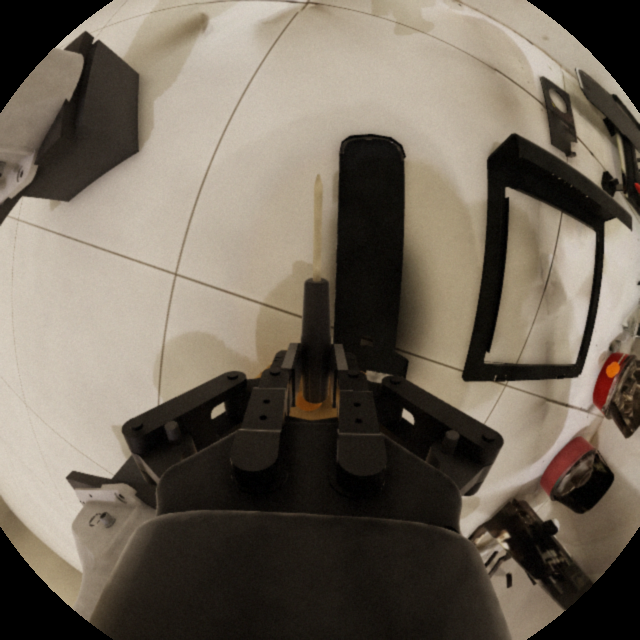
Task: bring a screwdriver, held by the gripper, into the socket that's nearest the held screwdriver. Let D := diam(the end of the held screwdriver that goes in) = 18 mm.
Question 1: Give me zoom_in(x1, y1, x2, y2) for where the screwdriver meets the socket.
zoom_in(260, 320, 370, 430)
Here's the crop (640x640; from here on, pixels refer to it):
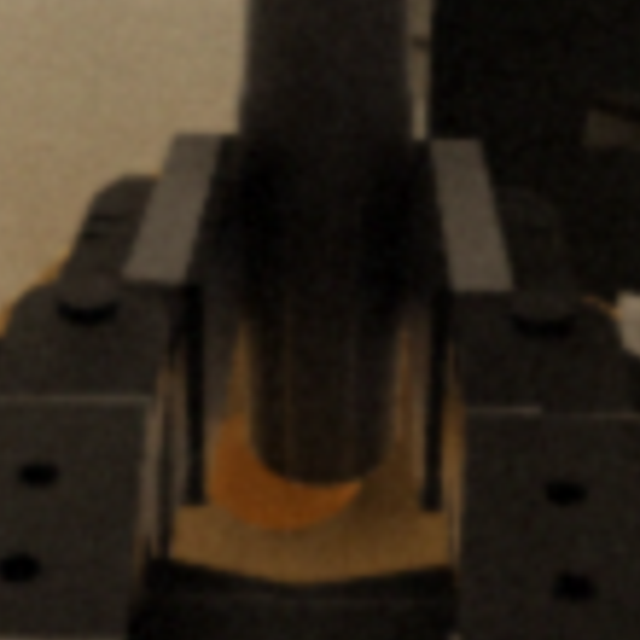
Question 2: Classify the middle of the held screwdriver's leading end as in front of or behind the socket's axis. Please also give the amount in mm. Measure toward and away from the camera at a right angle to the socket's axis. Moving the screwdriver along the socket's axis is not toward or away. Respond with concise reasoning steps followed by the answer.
Leading end at (321, 448), socket at (282, 464)
Gap along the axis ≈ 2.8 mm
Pushed straight in, it lands at (321, 463)
Its miss has a component of 2.7 px away from the viewer
Scale that way ≈ 6.57 px/mm
Offset = 2.7 / 6.57 = 0.4 mm
So: behind, 0.4 mm
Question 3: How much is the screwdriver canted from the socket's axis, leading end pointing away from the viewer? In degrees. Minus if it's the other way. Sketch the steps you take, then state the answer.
Leading end at (321, 448)
50 mm back along its center line: (326, 79)
If it were straight, that would be at (336, 115)
The difference has a component of 38.4 px away from the viewer
At about 6.37 px/mm, that's 38.4 / 6.37 = 6.0 mm
Its back end leans asin(6.0 / 50) = 7° that way, so its leading end points toward the viewer
So: -7
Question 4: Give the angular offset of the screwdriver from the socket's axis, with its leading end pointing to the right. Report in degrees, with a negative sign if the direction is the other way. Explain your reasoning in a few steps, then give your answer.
Leading end at (321, 448)
50 mm back along its center line: (326, 79)
If it were straight, that would be at (336, 115)
The difference has a component of 10.7 px to the left
At about 10.36 px/mm, that's 10.7 / 10.36 = 1.0 mm
Its back end leans asin(1.0 / 50) = 1° that way, so its leading end points to the right
So: +1
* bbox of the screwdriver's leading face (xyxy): [252, 402, 391, 497]
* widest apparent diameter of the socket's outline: 159 px
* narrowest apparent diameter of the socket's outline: 124 px
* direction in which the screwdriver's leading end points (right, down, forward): [-0.02, 0.89, 0.46]
